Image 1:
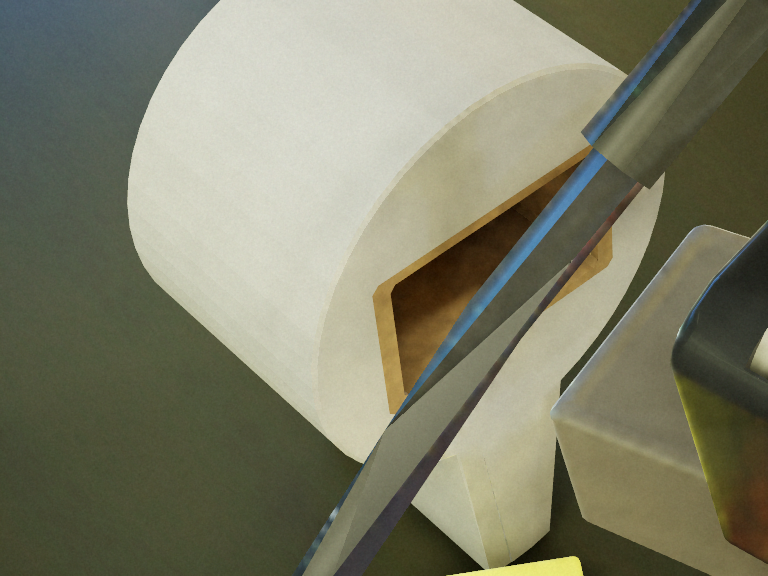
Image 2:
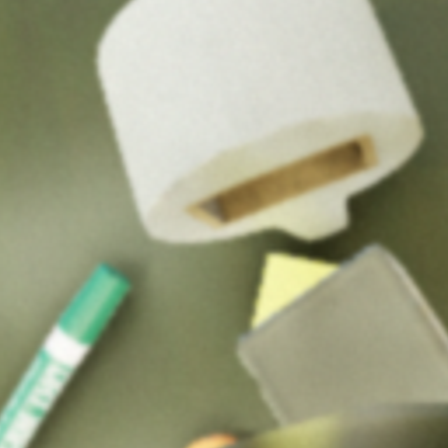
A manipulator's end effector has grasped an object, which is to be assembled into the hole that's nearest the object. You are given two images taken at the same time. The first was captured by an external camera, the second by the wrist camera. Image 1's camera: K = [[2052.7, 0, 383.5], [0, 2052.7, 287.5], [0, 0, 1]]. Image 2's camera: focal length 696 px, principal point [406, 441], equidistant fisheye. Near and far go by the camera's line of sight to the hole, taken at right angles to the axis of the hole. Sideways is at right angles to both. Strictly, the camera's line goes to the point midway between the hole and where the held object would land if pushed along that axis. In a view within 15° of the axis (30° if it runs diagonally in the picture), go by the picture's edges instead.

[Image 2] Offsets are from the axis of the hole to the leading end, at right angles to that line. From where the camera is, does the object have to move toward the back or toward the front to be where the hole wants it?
back

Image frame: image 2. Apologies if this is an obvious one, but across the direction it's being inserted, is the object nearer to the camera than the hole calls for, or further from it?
nearer

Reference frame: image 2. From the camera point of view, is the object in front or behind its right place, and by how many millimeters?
In front, 5.9 mm

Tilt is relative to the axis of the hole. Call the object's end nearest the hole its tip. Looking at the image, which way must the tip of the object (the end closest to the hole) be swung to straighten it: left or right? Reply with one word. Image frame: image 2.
right

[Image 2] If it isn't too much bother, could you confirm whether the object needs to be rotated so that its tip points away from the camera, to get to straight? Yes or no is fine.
No

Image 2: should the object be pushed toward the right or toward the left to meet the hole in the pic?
toward the right

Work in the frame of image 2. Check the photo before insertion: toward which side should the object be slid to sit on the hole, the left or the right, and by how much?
The right, 2.3 mm
